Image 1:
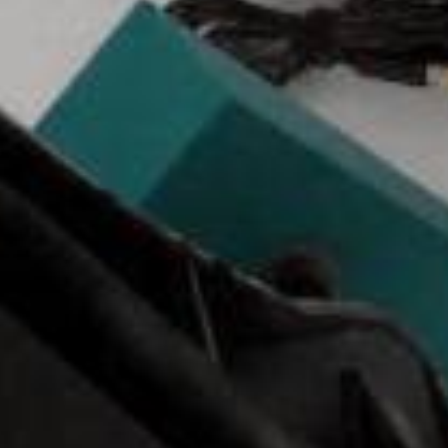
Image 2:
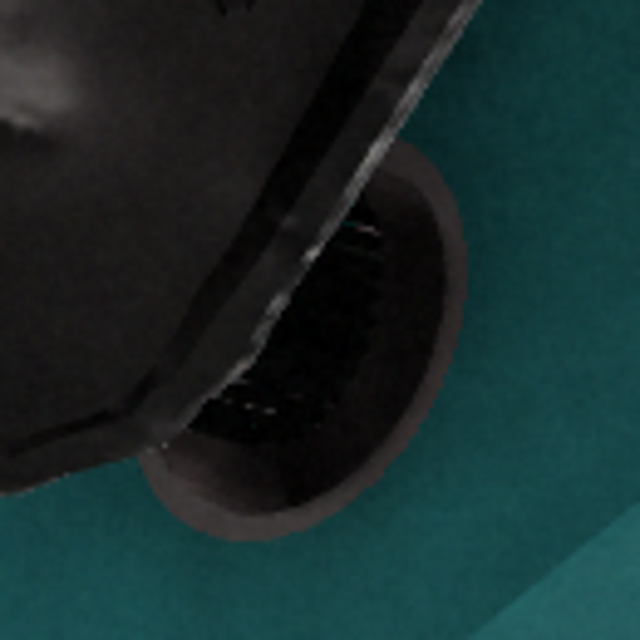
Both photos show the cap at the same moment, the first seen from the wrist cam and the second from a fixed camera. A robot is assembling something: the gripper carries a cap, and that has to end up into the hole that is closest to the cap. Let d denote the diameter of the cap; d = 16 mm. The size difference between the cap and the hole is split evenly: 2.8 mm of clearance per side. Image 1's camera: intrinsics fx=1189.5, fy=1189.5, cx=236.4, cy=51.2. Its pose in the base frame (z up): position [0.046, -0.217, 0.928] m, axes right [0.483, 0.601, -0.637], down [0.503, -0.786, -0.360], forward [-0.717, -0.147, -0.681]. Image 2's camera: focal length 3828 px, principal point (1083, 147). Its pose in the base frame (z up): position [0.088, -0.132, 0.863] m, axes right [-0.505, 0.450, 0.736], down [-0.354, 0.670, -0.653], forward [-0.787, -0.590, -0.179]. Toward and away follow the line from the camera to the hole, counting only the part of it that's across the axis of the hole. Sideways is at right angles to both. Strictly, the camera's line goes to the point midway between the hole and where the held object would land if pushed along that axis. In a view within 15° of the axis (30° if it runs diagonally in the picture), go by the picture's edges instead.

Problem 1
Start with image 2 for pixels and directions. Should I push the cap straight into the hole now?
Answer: Not yet. Swing the cap's back end 9 deg up in the image and 7 deg towards the camera, pivoting on its leading end. Then guide it straight in.
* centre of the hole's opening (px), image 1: (273, 311)
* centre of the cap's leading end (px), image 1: (275, 312)
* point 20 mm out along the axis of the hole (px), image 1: (344, 404)
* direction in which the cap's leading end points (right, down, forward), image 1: [-0.57, -0.59, 0.57]
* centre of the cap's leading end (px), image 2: (297, 309)
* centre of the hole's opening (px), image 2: (293, 329)
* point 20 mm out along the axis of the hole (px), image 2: (35, 207)
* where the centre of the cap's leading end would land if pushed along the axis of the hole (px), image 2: (319, 319)
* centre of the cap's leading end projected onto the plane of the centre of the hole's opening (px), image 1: (269, 304)
